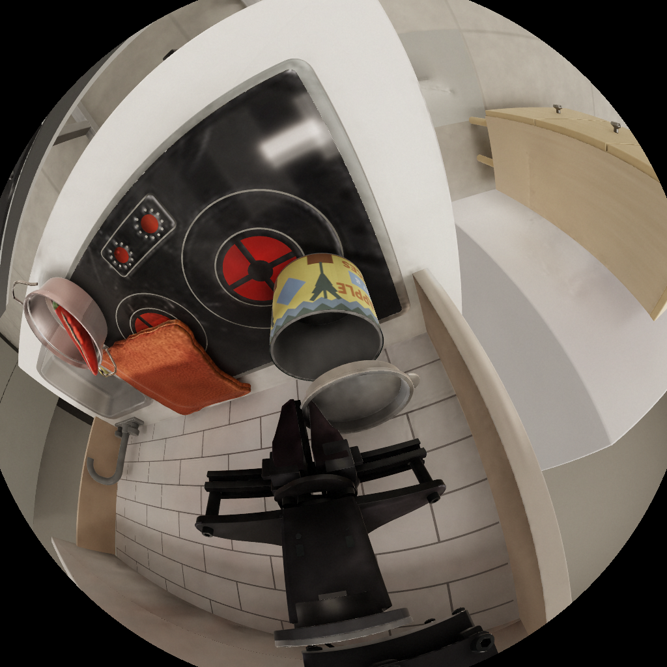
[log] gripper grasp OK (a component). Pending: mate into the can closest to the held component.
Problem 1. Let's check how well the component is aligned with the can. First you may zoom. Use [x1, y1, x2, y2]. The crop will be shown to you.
[230, 270, 450, 490]
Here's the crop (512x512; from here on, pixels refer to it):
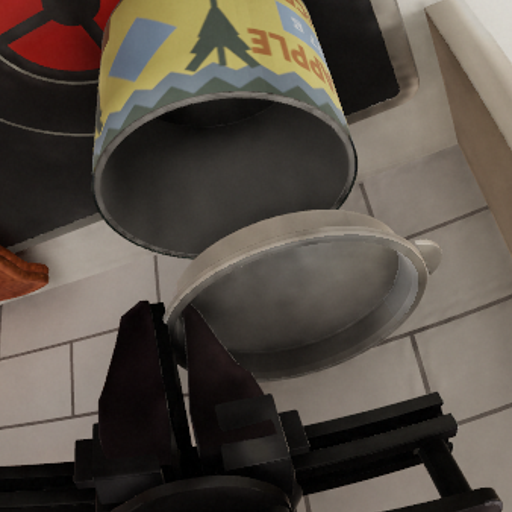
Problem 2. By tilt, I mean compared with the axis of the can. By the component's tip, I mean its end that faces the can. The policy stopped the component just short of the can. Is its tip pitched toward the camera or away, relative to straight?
Its tip is pitched away from the camera.
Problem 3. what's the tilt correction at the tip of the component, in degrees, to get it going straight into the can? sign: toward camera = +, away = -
+6°
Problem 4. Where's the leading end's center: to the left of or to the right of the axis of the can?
Right
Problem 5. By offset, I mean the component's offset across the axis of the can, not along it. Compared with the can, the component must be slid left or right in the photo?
Left
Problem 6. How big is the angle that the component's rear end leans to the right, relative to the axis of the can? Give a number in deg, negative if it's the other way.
+5
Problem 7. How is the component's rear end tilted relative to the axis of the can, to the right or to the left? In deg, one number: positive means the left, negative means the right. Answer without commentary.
-5
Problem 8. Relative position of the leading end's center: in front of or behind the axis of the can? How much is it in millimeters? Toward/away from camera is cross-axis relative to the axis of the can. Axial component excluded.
19.9 mm behind
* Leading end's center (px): (289, 288)
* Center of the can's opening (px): (226, 190)
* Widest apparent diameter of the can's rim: 249 px
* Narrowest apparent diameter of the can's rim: 153 px
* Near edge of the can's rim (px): (207, 100)
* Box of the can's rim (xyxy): [101, 99, 348, 255]
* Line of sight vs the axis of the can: 53°
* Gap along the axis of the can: 18.1 mm
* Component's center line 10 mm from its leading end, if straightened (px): (296, 325)
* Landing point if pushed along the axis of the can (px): (278, 228)
